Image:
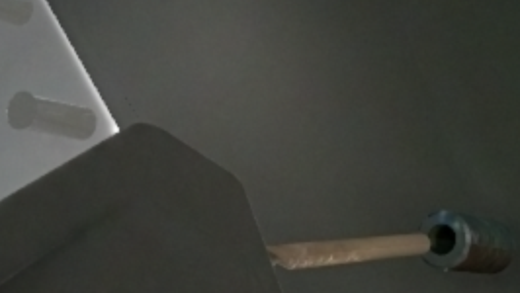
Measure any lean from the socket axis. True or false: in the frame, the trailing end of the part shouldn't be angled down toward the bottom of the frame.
True
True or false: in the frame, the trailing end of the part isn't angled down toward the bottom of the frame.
False
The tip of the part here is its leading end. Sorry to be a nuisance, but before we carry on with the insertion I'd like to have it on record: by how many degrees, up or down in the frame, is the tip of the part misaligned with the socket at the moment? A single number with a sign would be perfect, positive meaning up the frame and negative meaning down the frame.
+5.4°
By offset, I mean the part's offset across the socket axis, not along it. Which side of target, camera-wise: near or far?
Far.
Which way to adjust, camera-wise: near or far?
Near.
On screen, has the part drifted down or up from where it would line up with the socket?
Down
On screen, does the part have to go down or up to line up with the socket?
Up
